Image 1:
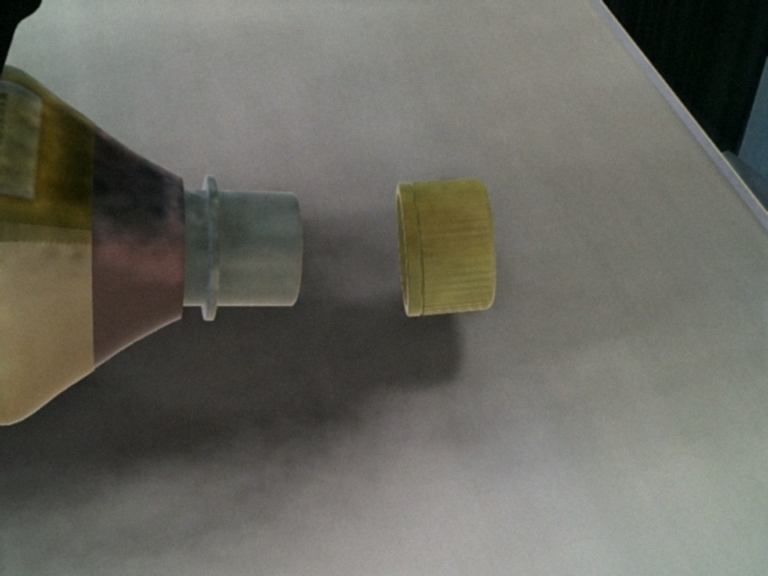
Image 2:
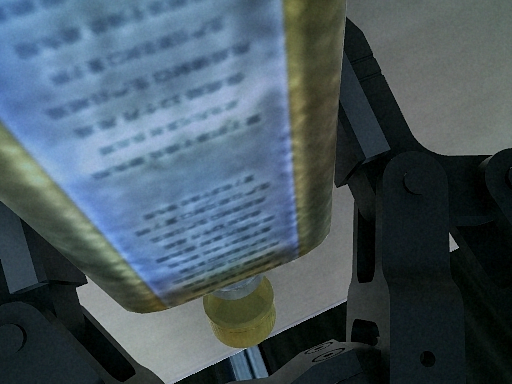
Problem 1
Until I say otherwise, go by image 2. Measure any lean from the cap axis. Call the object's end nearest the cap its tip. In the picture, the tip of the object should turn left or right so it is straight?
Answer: left
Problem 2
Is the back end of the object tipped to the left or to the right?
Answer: left
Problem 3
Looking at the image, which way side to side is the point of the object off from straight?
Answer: Right
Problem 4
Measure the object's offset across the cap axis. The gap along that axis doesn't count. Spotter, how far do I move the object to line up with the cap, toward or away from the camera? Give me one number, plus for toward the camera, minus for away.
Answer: -3 mm
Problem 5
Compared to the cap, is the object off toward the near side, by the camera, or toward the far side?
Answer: Toward the near side, 3 mm.
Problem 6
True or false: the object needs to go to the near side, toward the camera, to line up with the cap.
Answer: False
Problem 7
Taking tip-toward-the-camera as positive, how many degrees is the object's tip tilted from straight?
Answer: -12 degrees
